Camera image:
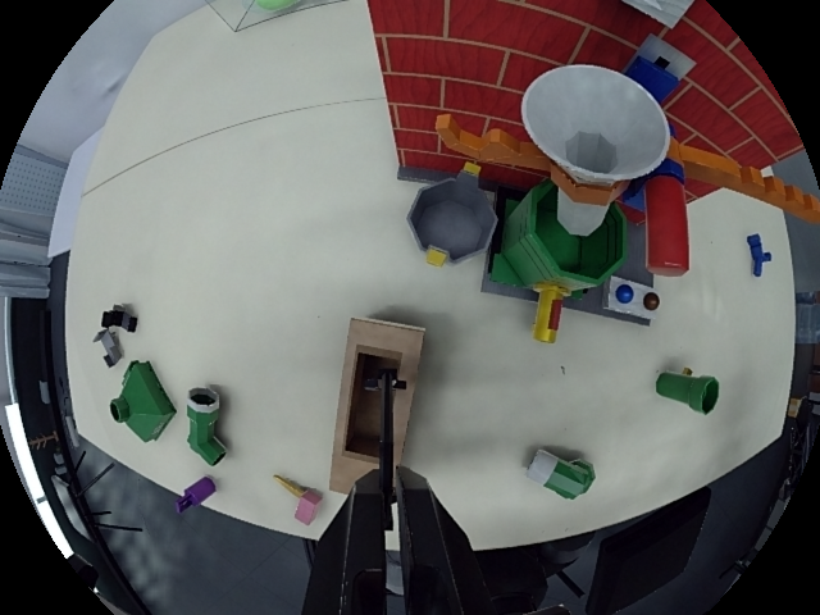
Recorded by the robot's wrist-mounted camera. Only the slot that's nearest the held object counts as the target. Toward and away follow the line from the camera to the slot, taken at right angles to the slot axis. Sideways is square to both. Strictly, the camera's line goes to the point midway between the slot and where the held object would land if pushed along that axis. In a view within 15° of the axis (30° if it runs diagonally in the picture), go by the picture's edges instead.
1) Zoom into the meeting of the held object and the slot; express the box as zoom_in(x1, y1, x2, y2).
zoom_in(160, 255, 520, 615)
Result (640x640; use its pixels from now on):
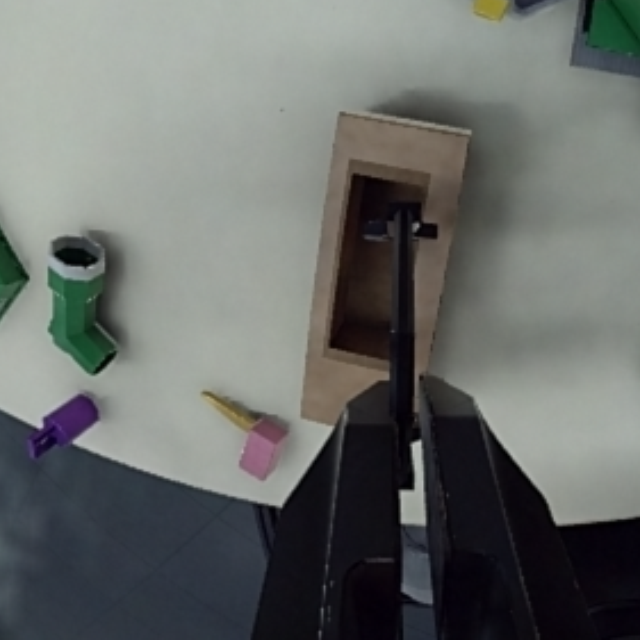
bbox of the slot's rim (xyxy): [328, 172, 423, 362]
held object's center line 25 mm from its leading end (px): (398, 335)
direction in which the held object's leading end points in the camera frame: [-0.09, 0.35, 0.93]
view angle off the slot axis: 21°
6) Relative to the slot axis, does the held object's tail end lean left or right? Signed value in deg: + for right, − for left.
0
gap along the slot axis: 19.6 mm
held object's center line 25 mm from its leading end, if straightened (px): (384, 364)
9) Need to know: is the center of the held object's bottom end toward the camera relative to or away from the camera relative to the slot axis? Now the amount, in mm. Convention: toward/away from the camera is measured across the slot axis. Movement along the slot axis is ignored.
5.7 mm away
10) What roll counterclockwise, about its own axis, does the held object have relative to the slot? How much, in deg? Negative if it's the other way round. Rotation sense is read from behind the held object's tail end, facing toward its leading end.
+8
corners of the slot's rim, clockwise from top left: (352, 172), (423, 186), (393, 362), (328, 347)
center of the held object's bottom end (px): (397, 327)
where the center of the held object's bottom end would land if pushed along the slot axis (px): (405, 304)
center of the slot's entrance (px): (372, 272)
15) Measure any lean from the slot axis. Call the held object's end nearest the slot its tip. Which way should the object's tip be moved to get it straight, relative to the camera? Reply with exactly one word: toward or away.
toward
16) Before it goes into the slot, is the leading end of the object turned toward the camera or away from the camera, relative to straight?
away
